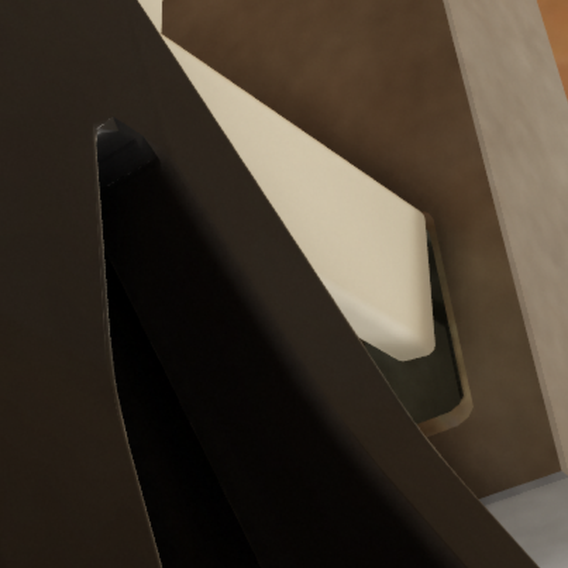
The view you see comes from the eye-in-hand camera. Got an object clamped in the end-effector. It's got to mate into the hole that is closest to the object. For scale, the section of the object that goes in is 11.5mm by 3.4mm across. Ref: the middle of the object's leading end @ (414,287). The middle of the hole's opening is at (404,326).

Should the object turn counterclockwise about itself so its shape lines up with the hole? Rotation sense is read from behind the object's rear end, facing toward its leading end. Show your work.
Across its leading end, its midline runs from (409,217) to (420,361)
Matched to the hole, that would run from (400,221) to (429,358)
So it's rolled about 8° clockwise
Answer: yes

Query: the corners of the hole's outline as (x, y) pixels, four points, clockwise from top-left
(349,256), (426,220), (466,405), (380,438)

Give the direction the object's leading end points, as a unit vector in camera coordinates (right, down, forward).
[0.68, 0.45, 0.57]

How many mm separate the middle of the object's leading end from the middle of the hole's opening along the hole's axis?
1.0 mm

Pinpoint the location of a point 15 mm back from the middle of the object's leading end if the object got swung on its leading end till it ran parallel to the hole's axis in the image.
(295,207)

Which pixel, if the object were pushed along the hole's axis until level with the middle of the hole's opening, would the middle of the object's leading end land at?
(421,292)
